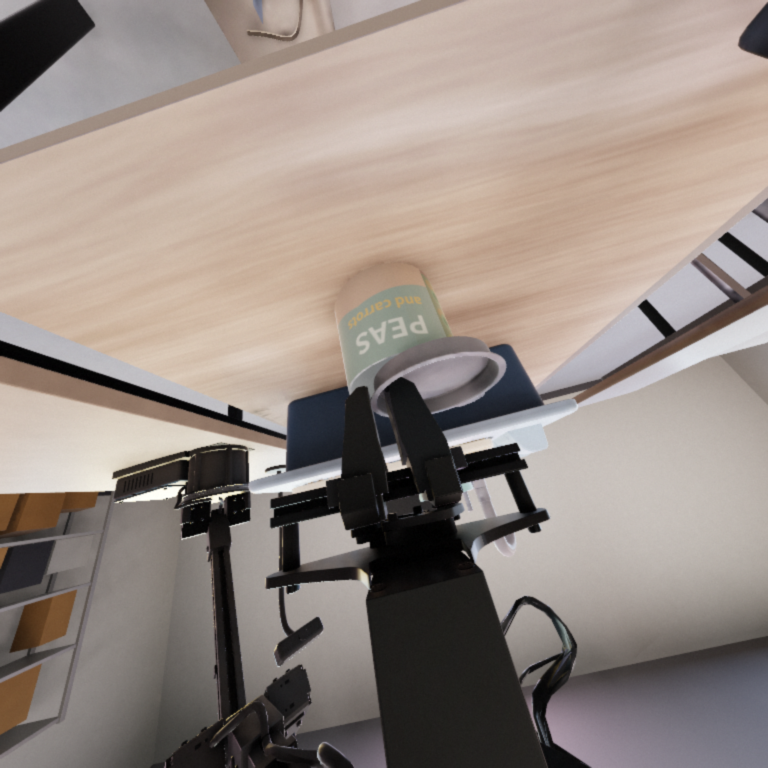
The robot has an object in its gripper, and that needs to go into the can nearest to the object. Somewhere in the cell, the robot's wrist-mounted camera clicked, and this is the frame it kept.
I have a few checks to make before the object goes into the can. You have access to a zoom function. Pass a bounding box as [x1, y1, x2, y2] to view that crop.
[250, 210, 510, 470]
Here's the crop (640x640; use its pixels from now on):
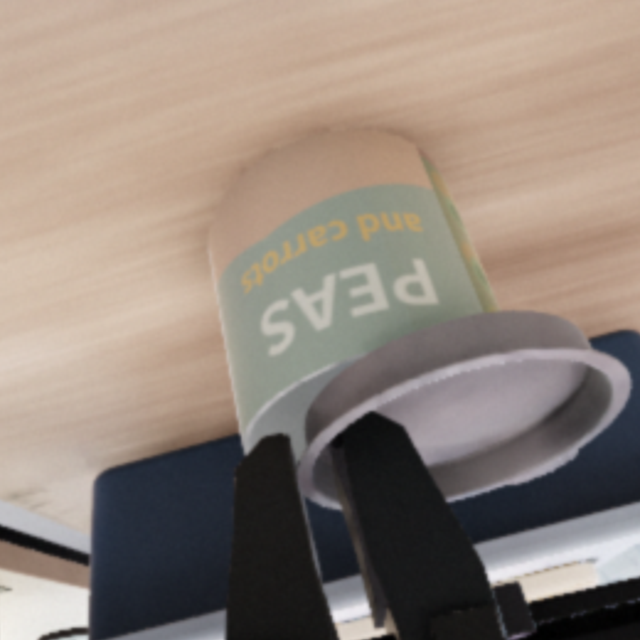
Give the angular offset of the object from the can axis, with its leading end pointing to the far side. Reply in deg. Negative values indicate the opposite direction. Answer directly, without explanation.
2
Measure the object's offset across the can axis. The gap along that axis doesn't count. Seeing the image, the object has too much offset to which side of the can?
The right
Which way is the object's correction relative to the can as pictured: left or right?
Left
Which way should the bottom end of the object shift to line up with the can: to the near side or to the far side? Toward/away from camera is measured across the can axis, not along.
far side
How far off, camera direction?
5.0 mm too close to the camera.
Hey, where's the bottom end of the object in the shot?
x=443, y=404
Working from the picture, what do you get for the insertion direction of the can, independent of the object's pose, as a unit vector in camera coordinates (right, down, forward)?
[-0.22, -0.88, 0.41]
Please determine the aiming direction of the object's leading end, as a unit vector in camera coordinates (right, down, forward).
[-0.21, -0.87, 0.45]
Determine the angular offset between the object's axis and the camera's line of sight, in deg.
64 deg
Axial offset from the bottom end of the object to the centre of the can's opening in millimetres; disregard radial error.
2.3 mm
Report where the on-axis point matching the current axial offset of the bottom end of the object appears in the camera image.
x=387, y=431
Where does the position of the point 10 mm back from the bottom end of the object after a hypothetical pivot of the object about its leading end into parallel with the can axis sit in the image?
x=458, y=447
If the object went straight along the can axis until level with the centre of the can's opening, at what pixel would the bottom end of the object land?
x=440, y=395
